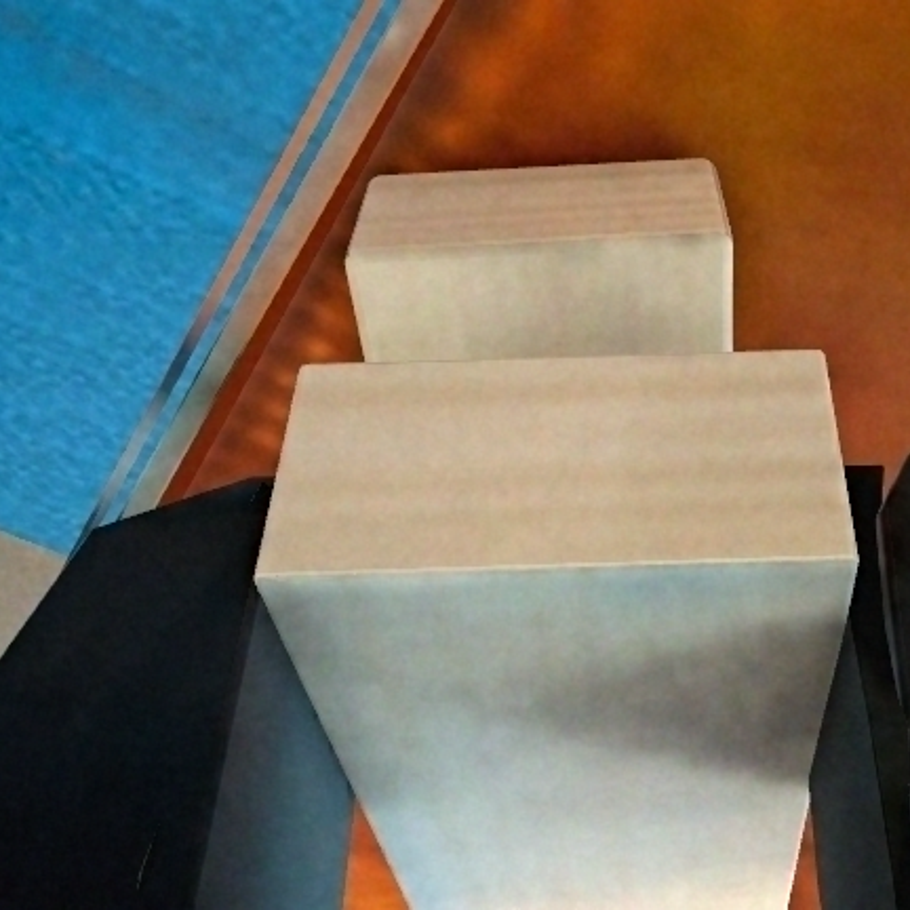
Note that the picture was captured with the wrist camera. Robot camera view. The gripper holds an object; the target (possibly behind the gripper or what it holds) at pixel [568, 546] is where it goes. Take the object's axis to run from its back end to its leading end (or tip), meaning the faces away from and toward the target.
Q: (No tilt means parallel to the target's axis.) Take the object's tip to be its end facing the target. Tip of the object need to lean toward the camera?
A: No
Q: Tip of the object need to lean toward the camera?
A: No
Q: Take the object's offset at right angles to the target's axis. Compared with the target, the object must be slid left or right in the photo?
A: Left
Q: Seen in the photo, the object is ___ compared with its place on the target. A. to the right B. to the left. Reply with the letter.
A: A
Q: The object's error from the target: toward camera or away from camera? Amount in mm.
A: Toward camera, 7.6 mm.
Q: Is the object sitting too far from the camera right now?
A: No
